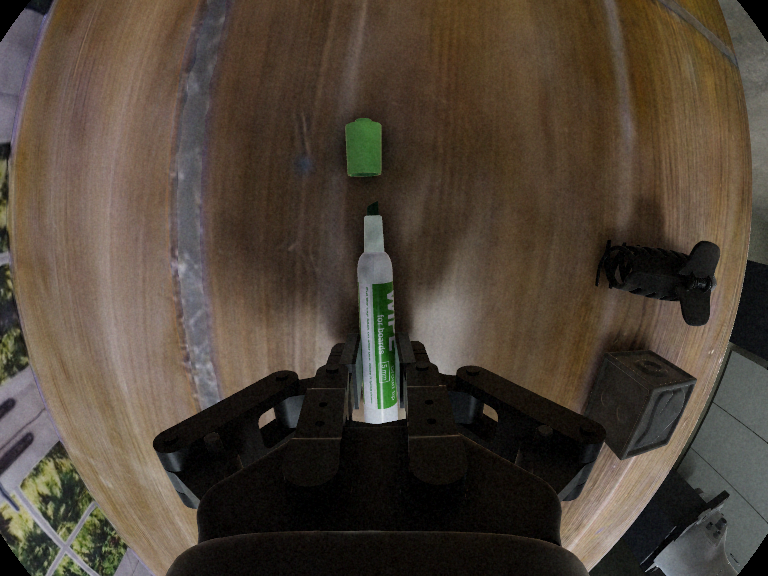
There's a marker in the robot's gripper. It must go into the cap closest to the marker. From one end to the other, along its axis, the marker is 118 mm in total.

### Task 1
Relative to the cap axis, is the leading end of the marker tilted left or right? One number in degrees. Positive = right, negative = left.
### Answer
0
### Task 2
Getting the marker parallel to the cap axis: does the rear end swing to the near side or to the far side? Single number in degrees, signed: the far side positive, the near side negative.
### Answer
2
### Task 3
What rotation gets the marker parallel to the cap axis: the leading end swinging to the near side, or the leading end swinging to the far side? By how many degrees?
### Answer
2° to the near side
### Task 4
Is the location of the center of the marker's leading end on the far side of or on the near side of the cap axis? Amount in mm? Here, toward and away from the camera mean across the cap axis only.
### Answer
Can't tell exactly from this view: somewhere between 15.0 mm to the near side and 1.0 mm to the far side. A closer look or another angle would help.
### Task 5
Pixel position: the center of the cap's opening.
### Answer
(364, 174)
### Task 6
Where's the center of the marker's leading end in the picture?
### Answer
(374, 201)
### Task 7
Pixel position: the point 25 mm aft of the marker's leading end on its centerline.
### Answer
(376, 256)
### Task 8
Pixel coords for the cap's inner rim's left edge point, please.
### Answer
(349, 175)
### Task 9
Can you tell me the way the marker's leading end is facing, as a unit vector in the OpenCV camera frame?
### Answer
[-0.03, -0.98, -0.20]
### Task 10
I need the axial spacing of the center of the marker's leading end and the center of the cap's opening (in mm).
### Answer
13.0
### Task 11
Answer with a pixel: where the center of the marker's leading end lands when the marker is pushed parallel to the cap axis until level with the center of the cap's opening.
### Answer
(373, 172)
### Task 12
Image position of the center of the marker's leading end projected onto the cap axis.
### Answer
(365, 202)
